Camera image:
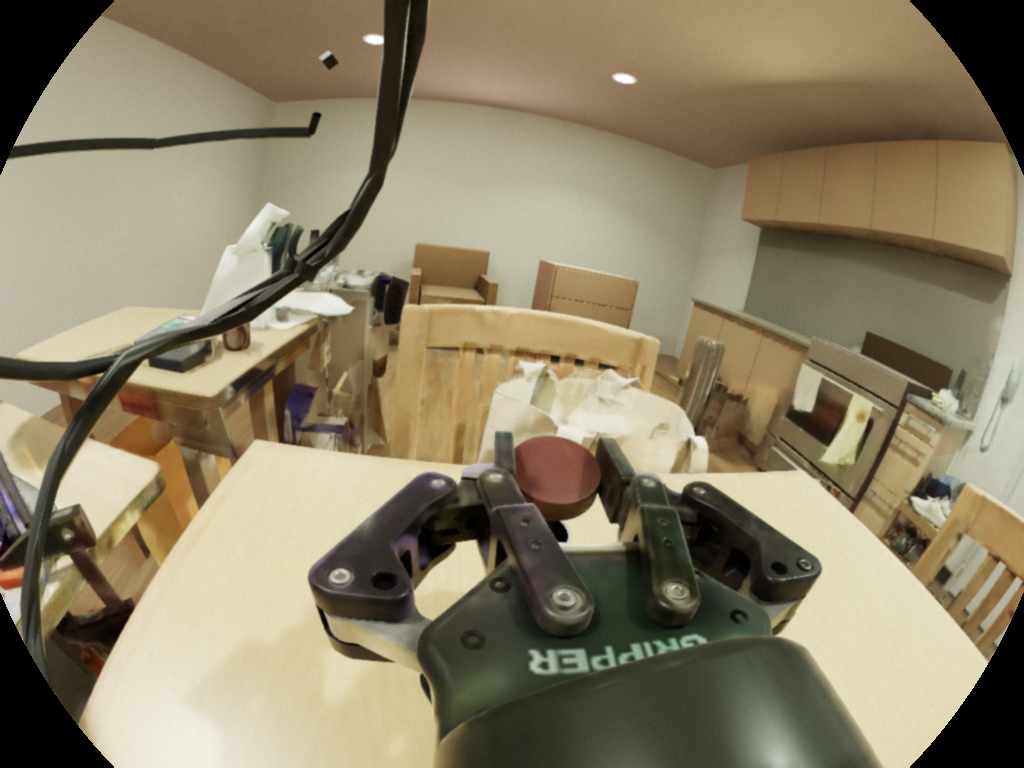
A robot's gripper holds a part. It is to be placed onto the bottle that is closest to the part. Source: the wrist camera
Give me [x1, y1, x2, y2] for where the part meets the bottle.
[450, 450, 640, 640]
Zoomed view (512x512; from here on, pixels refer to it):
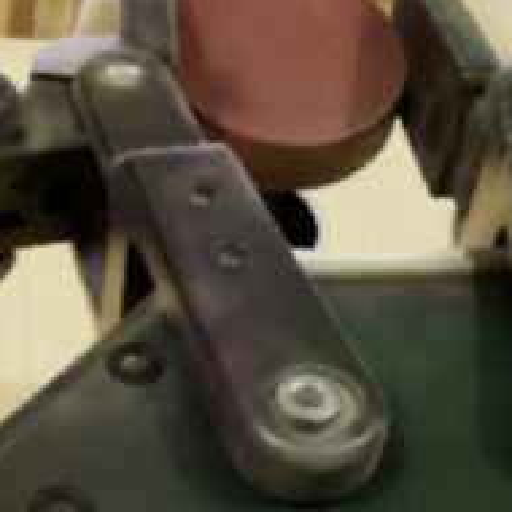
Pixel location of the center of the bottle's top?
(239, 217)
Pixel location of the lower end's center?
(273, 89)
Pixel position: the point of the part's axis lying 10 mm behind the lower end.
(283, 48)
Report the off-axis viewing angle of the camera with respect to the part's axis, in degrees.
42
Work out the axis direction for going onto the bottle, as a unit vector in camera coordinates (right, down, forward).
[-0.16, 0.92, 0.36]
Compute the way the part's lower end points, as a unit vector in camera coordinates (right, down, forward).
[-0.10, 0.82, 0.56]
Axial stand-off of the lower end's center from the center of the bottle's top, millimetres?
36.2 mm
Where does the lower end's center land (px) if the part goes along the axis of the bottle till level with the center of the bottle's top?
(230, 243)
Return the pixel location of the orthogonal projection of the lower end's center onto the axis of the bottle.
(281, 65)
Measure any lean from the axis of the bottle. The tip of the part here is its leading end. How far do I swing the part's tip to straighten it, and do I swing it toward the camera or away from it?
14°, toward the camera
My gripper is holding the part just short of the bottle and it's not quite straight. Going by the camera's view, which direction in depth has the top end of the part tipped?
Toward the camera
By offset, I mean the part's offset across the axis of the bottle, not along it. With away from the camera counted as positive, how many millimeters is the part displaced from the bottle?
-7.8 mm
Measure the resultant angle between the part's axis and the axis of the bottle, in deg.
14
